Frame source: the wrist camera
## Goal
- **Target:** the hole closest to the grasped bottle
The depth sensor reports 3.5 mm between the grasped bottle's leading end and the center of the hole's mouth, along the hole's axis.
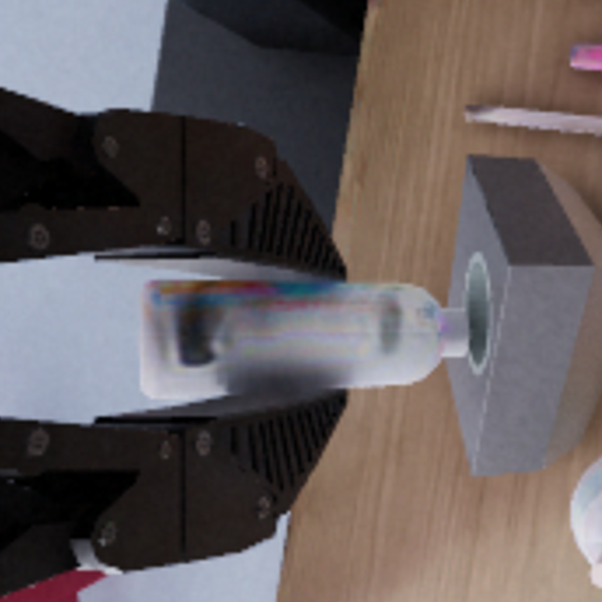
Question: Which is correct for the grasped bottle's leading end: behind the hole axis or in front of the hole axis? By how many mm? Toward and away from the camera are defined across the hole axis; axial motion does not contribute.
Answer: Hard to tell from this view: somewhere between 9.0 mm in front and 11.0 mm behind. I'd look again from closer, or from another side.
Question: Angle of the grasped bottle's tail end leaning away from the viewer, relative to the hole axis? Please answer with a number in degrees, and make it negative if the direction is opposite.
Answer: -11
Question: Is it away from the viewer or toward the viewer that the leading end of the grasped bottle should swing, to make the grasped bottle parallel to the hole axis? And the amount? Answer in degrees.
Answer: Toward, 11°
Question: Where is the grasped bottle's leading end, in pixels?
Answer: (460,332)
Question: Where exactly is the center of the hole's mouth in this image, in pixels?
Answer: (476,313)
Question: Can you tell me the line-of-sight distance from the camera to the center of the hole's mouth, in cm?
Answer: 22.3 cm
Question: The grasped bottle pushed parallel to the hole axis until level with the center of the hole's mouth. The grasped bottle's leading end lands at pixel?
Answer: (471,332)
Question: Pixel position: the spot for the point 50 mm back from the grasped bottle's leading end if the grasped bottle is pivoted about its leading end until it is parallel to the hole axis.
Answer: (291,335)
